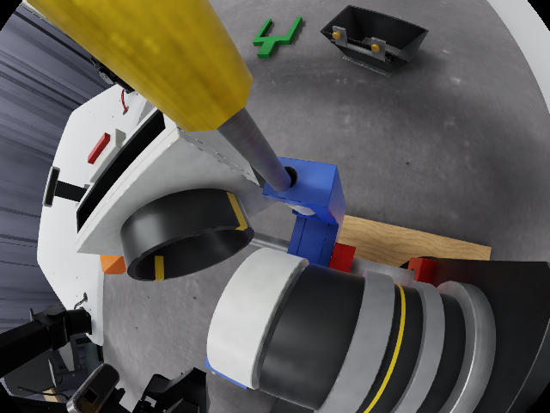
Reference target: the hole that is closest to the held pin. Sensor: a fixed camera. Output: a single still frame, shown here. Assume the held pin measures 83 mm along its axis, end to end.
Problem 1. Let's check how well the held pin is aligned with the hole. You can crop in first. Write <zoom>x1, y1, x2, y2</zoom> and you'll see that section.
<zoom>240, 140, 340, 240</zoom>
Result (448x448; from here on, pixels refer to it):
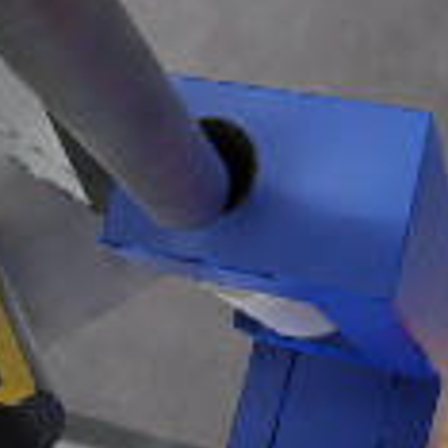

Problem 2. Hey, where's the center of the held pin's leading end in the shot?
(200,207)

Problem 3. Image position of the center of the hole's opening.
(205,168)

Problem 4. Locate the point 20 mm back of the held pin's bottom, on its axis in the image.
(126,112)

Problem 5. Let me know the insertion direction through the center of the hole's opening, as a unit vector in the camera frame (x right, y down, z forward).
[0.34, 0.19, 0.92]

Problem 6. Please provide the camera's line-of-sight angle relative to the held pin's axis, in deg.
23°

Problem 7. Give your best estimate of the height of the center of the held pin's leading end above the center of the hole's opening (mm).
1.2 mm

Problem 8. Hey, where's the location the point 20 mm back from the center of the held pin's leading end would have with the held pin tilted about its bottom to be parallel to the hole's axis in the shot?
(107,122)

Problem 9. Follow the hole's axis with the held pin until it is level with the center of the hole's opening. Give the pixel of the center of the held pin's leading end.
(204,211)

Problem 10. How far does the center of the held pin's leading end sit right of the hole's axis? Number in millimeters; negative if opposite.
-0.1

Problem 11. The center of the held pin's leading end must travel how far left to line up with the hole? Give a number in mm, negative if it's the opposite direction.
-0.1

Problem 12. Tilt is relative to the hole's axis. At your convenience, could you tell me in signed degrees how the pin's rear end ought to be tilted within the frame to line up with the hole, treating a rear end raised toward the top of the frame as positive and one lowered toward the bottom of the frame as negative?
-2°

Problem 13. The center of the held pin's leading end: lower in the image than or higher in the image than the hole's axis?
lower

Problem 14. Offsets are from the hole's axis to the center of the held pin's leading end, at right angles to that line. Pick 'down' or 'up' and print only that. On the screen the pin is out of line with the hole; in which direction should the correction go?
up
